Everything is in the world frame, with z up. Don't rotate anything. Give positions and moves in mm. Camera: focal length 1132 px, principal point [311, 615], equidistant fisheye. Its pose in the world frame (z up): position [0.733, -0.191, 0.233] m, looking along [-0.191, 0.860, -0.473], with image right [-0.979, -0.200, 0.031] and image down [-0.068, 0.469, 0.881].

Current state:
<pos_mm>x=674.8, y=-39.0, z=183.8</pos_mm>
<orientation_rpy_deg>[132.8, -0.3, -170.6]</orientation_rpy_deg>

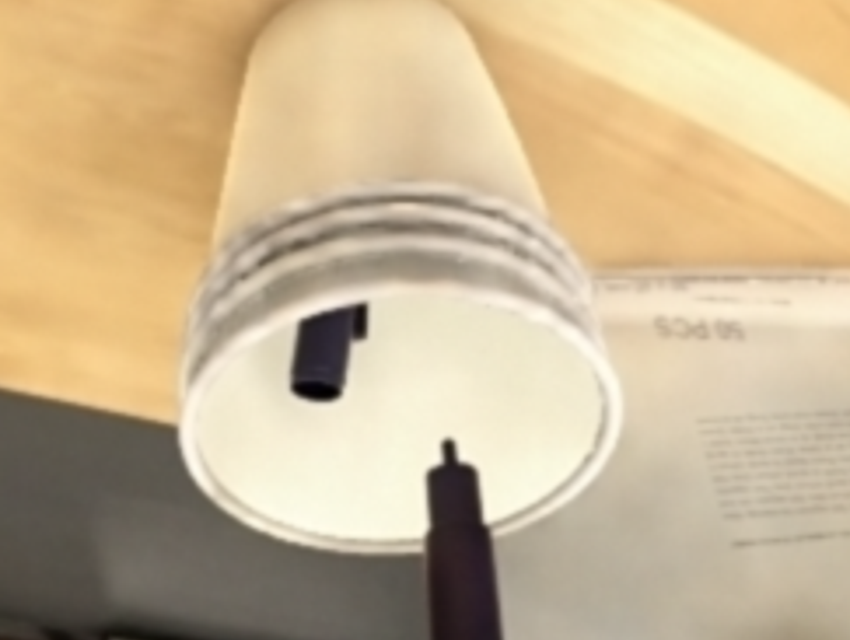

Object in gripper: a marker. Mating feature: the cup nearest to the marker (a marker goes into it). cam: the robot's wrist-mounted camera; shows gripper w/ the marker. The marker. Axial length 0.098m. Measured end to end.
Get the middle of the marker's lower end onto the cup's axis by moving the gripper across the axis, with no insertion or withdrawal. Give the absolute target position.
x=680.9, y=-32.4, z=183.8
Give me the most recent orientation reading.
[132.8, -0.3, -170.6]
